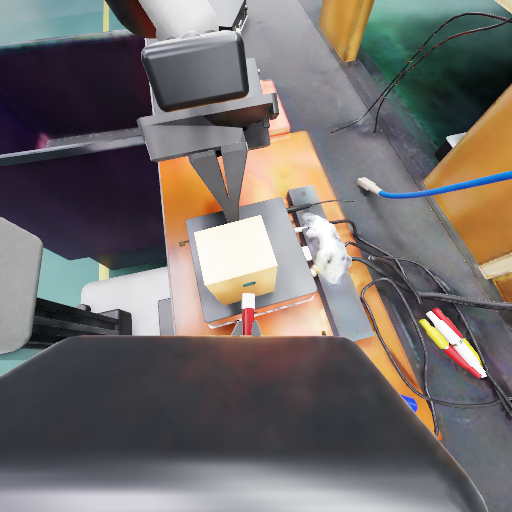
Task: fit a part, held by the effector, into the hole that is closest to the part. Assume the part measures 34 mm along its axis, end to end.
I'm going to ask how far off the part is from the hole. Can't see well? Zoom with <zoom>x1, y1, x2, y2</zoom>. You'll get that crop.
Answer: <zoom>220, 240, 320, 340</zoom>
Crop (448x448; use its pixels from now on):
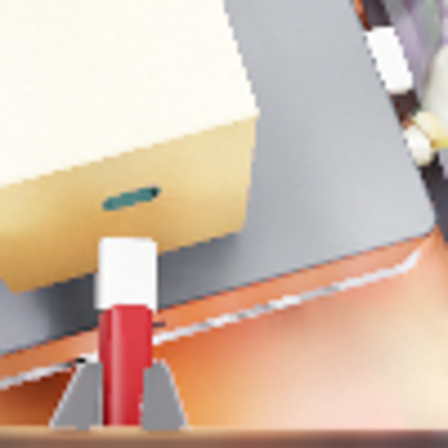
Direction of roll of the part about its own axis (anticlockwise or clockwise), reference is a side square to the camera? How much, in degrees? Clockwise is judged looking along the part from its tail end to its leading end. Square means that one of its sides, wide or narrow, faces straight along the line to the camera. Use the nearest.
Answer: Can't tell exactly from this view: somewhere between 32° clockwise and 7° anticlockwise. I'd look again from closer, or from another side.
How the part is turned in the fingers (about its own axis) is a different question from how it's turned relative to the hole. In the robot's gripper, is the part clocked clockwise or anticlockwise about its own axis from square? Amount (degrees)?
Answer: Unclear from this view: somewhere between 36° clockwise and 3° anticlockwise. A closer look or another angle would help.
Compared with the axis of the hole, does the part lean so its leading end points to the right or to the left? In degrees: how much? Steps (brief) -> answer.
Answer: Leading end at [127, 241]
20 mm back along its center line: [125, 378]
If it were straight, that would be at [162, 373]
The difference has a component of 37.9 px to the left
At about 7.01 px/mm, that's 37.9 / 7.01 = 5.4 mm
Its tail end leans asin(5.4 / 20) = 16° that way, so its leading end points to the right
So: Right, 16°
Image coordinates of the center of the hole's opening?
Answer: [131, 198]
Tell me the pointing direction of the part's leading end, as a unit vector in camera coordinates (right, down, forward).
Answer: [0.00, -0.92, 0.39]
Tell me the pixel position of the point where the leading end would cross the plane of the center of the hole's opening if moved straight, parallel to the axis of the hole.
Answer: [113, 192]
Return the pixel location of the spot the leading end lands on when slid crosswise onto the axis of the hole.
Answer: [144, 246]
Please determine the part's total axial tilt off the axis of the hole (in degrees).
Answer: 16°
